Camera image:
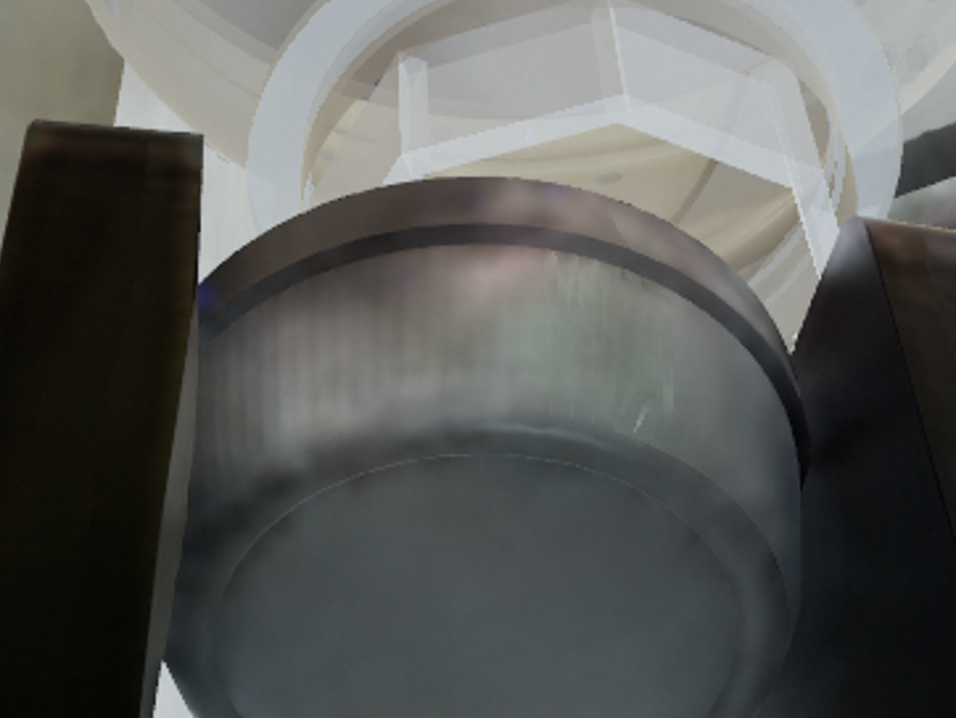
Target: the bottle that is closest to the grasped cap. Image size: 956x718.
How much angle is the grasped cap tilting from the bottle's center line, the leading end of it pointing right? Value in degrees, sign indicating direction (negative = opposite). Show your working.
Leading end at [465, 446]
10 mm back along its center line: [475, 620]
If it were straight, that would be at [473, 632]
The difference has a component of 2.9 px right
At about 24.72 px/mm, that's 2.9 / 24.72 = 0.1 mm
Its tail end leans asin(0.1 / 10) = 1° that way, so its leading end points left
Final answer: -1
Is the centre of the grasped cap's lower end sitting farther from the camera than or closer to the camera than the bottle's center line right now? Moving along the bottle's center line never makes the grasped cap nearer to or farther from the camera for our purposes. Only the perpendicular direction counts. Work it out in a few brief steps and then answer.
Leading end at [465, 446], bottle at [585, 313]
Gap along the axis ≈ 3.7 mm
Pushed straight on, it lands at [462, 384]
Its miss has a component of 62.4 px farther from the camera
Scale that way ≈ 15.51 px/mm
Offset = 62.4 / 15.51 = 4.0 mm
Final answer: Farther
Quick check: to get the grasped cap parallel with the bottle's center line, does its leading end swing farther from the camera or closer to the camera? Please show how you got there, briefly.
If it were straight, the grasped cap would be seen about 48° from end-on
It's seen about 44° from end-on
Its tail end leans 48 - 44 = 4° closer to the camera, so its leading end points farther from the camera
Final answer: Closer
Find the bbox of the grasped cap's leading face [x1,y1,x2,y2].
[136, 175, 798, 669]
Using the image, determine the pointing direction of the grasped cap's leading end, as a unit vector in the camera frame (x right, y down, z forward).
[0.03, -0.58, 0.82]
